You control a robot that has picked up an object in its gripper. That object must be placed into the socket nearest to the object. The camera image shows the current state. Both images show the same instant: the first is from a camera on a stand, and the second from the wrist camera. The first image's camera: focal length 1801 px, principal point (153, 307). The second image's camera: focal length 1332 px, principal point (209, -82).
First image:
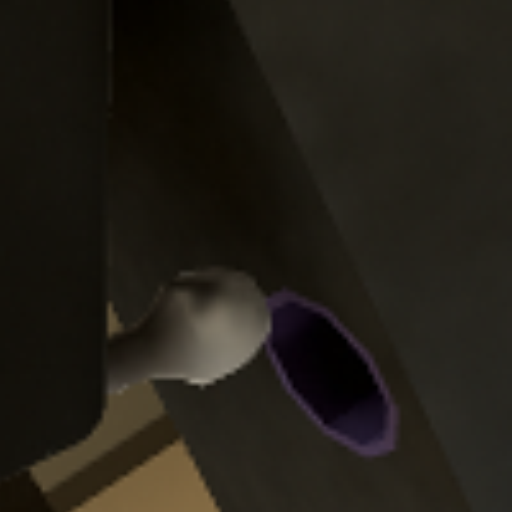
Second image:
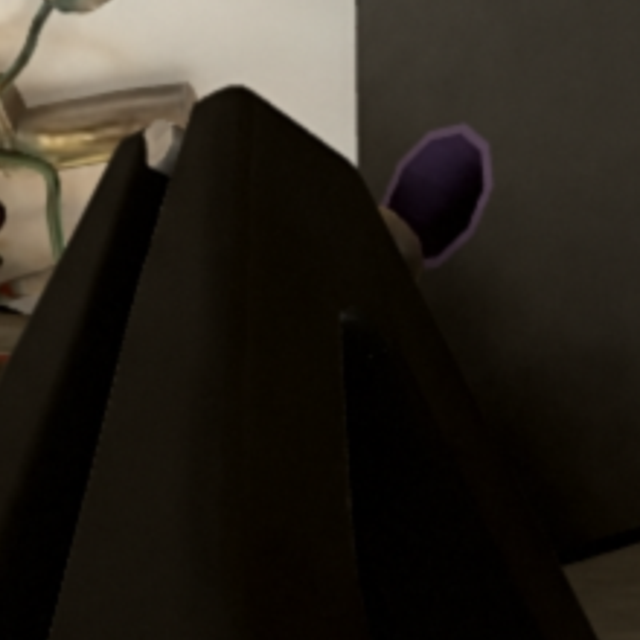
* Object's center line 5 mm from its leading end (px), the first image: (180, 335)
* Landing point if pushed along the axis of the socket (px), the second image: (428, 280)
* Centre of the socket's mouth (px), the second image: (434, 196)

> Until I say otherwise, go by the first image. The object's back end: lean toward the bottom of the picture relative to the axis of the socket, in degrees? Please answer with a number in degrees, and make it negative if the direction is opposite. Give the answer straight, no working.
-11

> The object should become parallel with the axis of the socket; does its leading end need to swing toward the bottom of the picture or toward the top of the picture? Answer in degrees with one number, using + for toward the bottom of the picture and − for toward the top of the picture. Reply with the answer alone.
-11

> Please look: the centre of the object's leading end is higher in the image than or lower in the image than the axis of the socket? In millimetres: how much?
Higher, 6.0 mm

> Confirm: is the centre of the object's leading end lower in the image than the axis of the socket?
No
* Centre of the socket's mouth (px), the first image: (326, 374)
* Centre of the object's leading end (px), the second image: (402, 267)
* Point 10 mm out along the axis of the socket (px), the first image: (203, 465)
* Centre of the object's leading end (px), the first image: (255, 302)

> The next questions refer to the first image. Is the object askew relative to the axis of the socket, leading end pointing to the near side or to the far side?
Near side

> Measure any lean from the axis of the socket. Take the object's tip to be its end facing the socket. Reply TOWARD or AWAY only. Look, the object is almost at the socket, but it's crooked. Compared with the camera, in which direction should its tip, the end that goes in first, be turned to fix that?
AWAY
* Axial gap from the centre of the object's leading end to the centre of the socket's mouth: 2.7 mm

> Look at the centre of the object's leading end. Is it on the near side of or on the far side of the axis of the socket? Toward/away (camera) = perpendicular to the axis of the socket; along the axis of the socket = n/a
Near side
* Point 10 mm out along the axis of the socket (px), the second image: (337, 145)
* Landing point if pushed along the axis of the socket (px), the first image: (288, 279)

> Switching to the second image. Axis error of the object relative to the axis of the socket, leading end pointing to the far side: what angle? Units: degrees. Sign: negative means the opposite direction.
12

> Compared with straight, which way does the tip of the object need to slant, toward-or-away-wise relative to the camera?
Toward the camera
